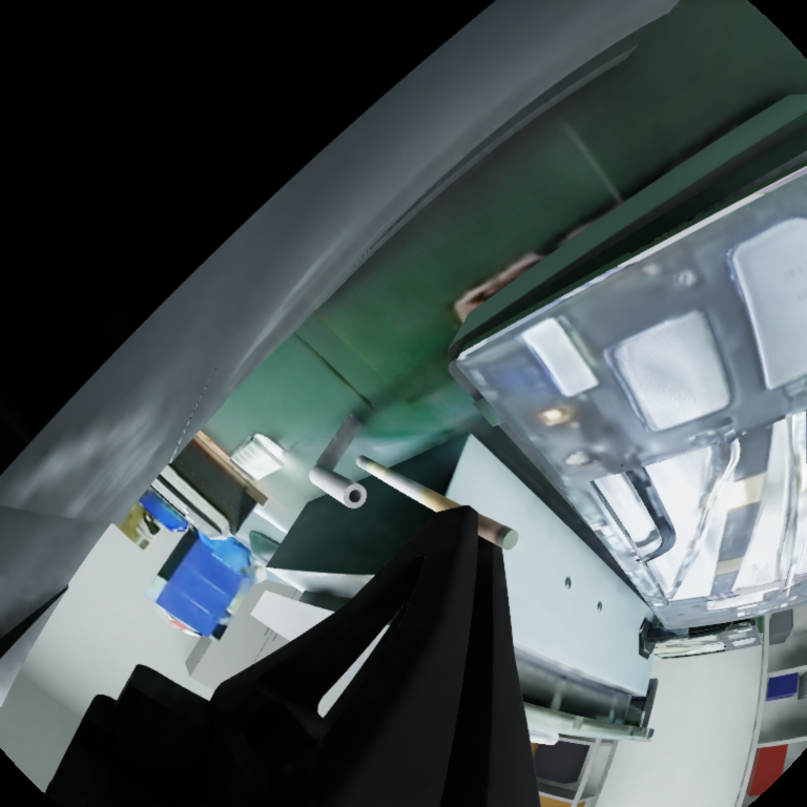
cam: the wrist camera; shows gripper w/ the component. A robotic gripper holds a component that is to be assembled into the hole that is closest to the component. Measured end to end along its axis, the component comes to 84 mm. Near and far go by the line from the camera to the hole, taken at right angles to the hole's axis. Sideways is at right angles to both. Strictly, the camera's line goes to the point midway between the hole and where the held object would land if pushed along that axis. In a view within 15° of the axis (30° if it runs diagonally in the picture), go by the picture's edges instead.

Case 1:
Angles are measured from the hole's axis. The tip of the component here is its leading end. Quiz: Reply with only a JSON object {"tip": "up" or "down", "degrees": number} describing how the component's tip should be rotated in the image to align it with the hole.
{"tip": "down", "degrees": 4}

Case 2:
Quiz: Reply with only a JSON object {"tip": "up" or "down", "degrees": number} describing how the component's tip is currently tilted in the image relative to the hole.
{"tip": "up", "degrees": 4}

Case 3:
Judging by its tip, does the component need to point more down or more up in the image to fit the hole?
down

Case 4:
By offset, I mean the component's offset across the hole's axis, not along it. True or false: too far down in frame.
False

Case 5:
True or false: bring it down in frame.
True
